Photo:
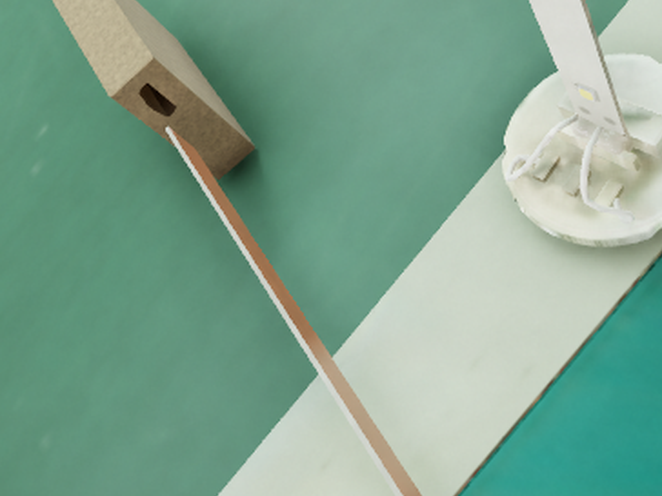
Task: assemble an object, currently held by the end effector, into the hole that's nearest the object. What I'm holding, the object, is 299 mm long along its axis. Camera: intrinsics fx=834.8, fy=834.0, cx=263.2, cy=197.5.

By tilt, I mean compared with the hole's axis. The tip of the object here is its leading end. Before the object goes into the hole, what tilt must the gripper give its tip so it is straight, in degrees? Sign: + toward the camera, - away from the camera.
+5°
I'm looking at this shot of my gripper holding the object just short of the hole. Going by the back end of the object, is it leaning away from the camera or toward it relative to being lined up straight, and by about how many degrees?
Toward the camera, 5°
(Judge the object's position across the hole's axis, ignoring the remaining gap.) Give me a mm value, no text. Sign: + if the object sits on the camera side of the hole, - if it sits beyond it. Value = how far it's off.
3.1
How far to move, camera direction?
3.1 mm away from the camera.
